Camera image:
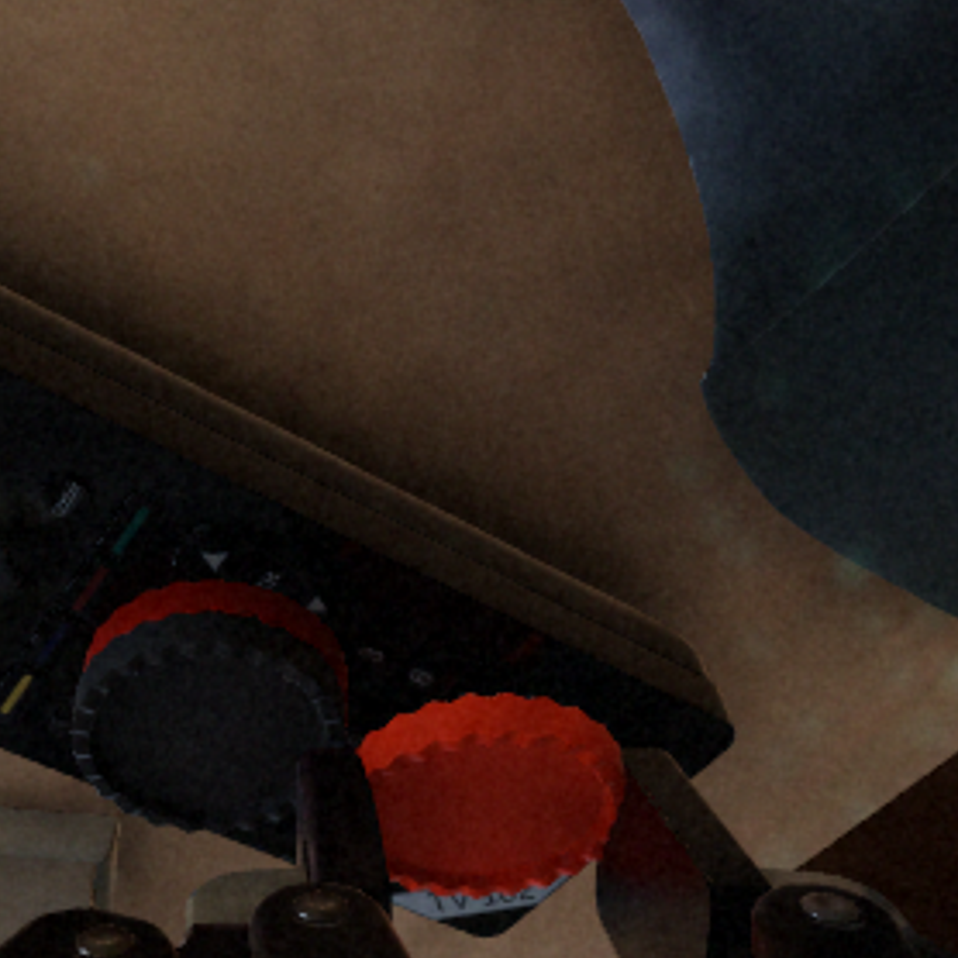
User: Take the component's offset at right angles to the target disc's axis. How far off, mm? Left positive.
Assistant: -31.8 mm

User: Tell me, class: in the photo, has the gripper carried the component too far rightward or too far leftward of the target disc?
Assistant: It has carried it too far rightward.

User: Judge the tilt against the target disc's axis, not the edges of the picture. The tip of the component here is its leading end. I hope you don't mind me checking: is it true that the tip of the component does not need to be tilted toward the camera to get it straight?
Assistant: Yes

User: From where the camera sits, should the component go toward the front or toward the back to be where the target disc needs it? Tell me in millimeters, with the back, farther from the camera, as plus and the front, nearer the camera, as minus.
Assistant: -4.0 mm

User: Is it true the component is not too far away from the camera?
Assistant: No
